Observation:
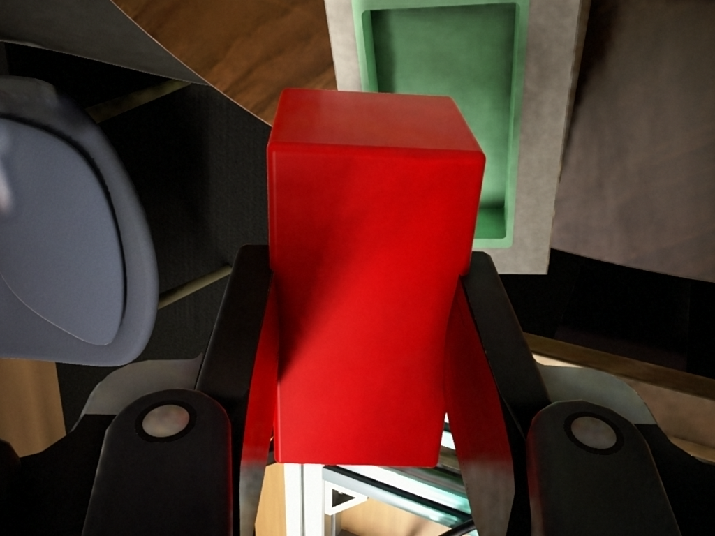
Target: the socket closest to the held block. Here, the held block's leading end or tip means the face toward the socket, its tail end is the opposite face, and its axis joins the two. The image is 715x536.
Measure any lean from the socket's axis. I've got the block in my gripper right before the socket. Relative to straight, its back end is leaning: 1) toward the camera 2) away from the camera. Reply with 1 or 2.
1
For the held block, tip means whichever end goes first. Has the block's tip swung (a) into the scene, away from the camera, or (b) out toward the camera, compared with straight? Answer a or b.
a
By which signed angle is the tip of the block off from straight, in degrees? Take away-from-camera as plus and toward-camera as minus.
+15°
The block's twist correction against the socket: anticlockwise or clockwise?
The twist correction is anticlockwise.
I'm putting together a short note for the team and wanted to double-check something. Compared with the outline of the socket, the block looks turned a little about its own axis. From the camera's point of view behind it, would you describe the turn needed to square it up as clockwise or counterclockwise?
Counterclockwise
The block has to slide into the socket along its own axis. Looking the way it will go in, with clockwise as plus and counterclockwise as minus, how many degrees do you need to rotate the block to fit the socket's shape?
-9°
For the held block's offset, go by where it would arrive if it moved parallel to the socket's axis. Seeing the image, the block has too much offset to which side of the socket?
The left
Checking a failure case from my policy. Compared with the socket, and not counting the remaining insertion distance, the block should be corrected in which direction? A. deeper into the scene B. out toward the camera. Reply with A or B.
B
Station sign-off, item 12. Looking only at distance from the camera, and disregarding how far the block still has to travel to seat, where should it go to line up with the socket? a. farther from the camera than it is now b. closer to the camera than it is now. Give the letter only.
b
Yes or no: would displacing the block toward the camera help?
Yes
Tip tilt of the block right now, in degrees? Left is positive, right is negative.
+8°
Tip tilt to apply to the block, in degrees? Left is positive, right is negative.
-8°
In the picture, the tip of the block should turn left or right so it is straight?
right
